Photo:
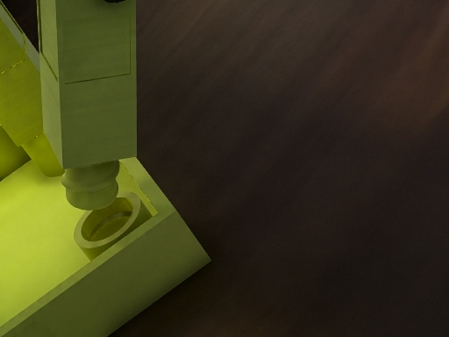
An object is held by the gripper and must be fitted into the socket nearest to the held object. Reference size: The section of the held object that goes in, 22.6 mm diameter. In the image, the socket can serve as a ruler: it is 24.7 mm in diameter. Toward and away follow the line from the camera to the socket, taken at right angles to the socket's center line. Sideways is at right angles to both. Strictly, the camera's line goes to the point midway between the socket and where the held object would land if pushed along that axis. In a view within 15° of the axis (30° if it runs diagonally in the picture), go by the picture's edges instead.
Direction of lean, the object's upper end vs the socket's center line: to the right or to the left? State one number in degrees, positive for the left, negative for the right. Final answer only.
-28.4
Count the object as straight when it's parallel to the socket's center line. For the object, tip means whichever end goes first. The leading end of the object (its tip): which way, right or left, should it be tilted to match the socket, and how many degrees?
Right, 28.4°
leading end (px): (91, 196)
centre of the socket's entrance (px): (106, 219)
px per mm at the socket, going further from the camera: 1.3
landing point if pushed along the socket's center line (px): (107, 217)
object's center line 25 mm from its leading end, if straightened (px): (58, 153)
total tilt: 29.7 degrees
